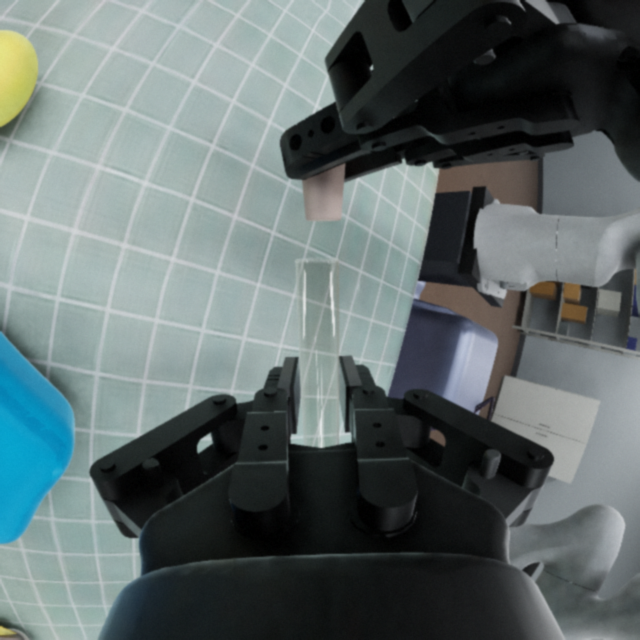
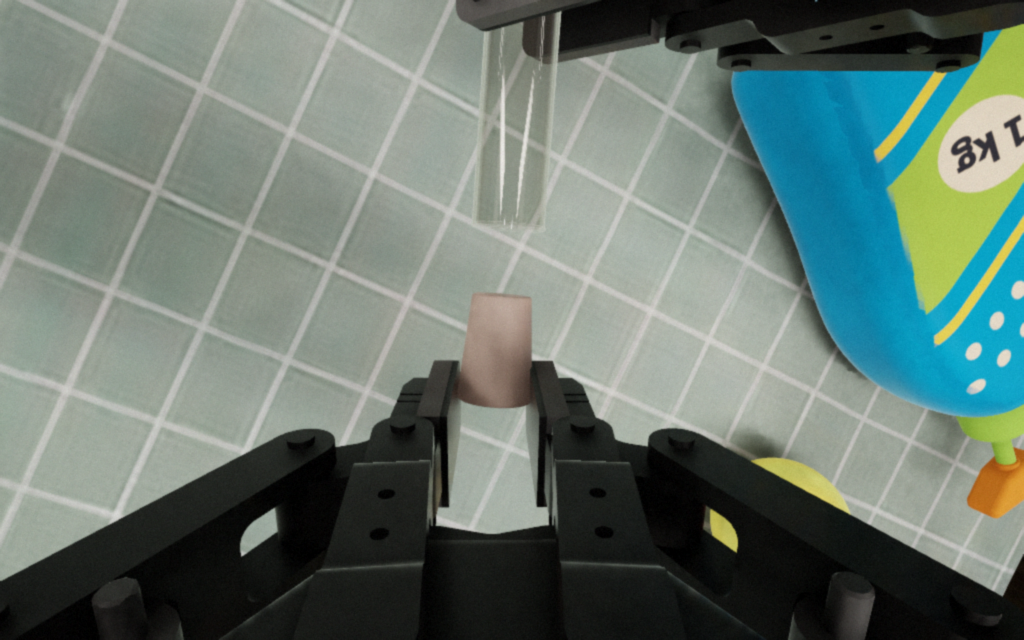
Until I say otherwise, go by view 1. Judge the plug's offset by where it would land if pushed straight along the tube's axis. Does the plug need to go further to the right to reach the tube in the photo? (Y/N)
N

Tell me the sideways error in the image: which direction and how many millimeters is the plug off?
Right, 3 mm

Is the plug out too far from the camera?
No

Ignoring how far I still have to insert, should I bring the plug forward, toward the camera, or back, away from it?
I should bring it back.

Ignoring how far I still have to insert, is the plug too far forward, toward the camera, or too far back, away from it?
It's too far forward.
